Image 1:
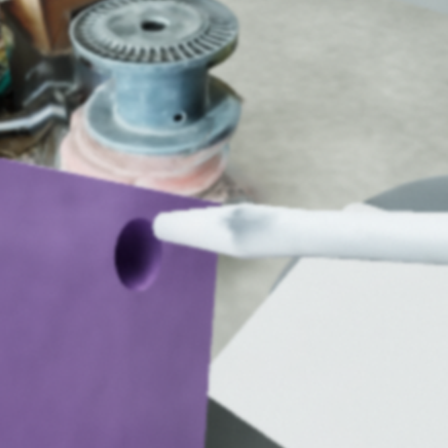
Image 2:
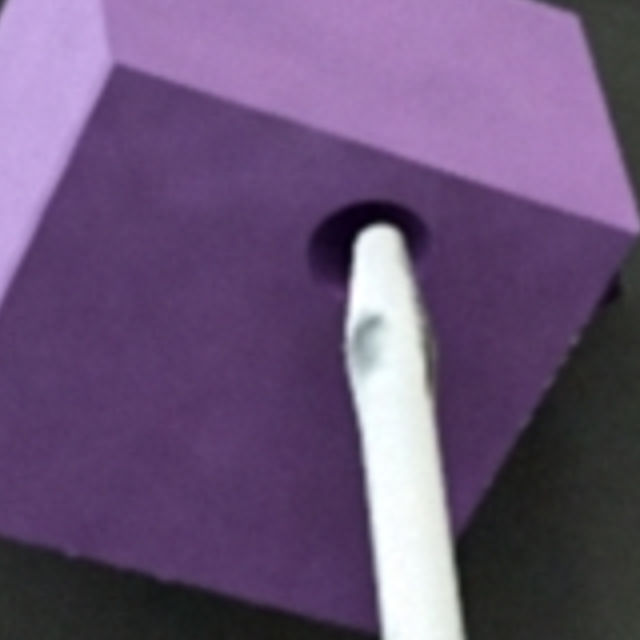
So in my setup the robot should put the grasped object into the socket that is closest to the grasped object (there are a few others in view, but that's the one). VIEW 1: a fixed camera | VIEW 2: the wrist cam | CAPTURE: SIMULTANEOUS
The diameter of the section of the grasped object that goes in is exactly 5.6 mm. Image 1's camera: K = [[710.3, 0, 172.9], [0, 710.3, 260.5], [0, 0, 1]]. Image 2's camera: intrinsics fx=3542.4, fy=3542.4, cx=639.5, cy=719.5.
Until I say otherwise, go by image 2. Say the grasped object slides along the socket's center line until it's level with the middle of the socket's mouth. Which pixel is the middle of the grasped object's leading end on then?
(372, 209)
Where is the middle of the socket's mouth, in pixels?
(370, 252)
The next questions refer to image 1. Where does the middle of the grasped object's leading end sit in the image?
(162, 226)
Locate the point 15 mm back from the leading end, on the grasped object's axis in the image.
(276, 230)
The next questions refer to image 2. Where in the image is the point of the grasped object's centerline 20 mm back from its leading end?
(402, 430)
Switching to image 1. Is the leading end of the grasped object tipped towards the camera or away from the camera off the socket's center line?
away
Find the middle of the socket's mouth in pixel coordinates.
(139, 254)
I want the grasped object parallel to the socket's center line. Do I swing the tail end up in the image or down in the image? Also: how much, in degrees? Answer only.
0 degrees
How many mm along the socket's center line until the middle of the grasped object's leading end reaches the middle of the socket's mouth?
4.1 mm
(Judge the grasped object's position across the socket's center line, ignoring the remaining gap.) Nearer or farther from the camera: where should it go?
farther
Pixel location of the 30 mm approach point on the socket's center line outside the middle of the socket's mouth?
(391, 270)
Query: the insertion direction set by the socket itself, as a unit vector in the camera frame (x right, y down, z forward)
[-0.80, -0.05, 0.60]
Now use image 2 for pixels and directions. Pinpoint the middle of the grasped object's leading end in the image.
(380, 245)
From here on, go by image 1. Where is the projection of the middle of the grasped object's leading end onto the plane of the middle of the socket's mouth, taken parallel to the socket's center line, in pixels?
(134, 225)
